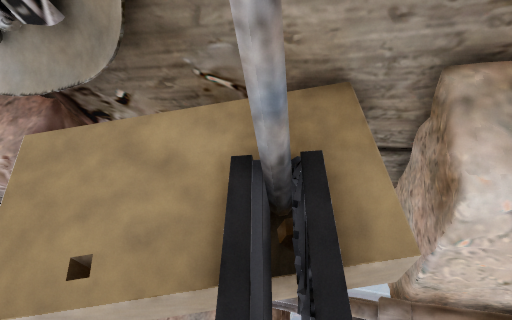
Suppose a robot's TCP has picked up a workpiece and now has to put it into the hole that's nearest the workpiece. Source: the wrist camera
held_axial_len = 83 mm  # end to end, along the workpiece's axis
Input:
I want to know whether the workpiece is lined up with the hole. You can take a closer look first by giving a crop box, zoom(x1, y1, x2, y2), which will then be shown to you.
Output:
zoom(240, 160, 360, 280)
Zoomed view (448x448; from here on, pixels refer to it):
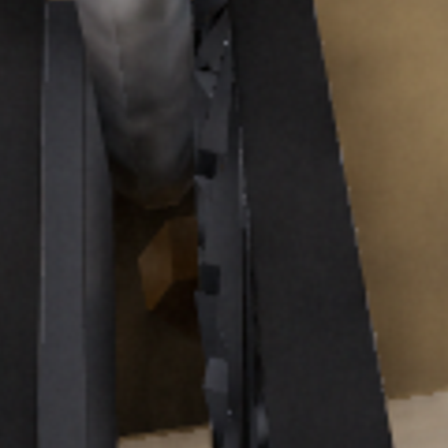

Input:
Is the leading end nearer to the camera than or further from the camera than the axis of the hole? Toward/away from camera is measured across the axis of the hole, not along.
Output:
further

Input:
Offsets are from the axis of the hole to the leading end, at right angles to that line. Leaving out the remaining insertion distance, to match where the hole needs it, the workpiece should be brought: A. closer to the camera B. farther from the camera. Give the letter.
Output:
A

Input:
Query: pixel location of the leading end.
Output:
(154, 171)

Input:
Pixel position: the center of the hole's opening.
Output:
(204, 273)

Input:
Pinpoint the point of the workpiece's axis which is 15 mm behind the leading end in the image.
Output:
(144, 93)

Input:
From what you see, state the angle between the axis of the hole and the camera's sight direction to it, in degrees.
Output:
21

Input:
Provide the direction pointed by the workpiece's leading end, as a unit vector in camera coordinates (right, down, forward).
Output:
[0.12, 0.56, 0.82]

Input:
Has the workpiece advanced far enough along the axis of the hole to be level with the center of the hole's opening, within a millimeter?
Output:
no

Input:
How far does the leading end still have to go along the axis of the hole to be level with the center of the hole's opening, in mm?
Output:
4.5 mm

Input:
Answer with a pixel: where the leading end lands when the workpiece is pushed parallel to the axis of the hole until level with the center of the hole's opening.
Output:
(156, 191)

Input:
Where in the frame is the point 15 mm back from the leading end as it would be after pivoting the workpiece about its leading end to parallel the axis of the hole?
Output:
(147, 95)

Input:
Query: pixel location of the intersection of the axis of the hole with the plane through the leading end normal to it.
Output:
(204, 255)
